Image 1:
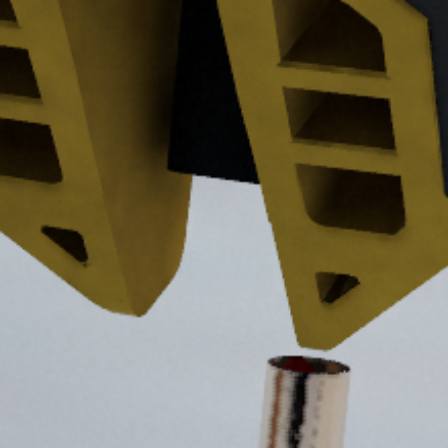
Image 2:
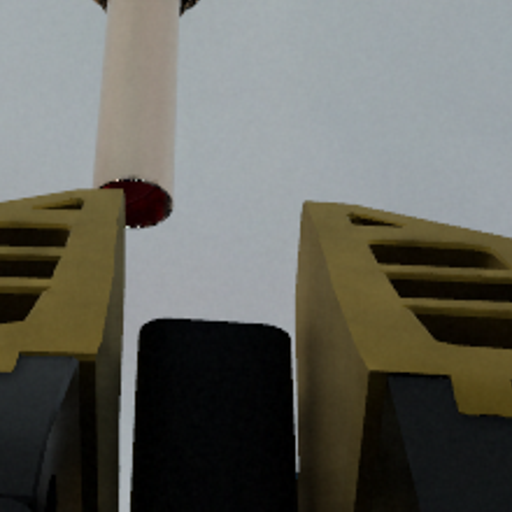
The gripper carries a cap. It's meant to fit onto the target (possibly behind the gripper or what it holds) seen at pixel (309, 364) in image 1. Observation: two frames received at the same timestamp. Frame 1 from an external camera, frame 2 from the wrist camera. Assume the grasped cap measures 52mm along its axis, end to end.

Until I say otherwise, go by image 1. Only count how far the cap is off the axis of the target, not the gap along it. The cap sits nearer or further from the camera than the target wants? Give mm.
Further, 2.1 mm.

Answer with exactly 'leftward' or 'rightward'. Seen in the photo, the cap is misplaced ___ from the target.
leftward

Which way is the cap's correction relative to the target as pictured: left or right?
Right

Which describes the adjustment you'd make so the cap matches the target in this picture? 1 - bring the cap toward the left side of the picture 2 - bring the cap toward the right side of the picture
2
